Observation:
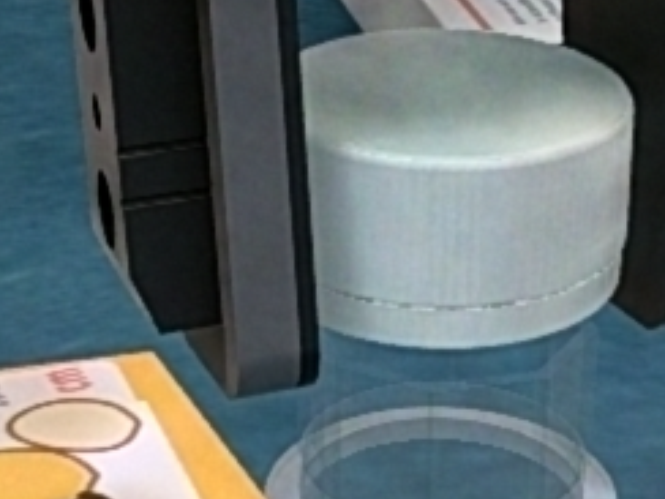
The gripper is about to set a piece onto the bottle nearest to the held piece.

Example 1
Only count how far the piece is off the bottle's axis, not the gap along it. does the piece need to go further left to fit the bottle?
no

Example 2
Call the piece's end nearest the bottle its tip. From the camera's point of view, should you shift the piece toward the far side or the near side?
The near side
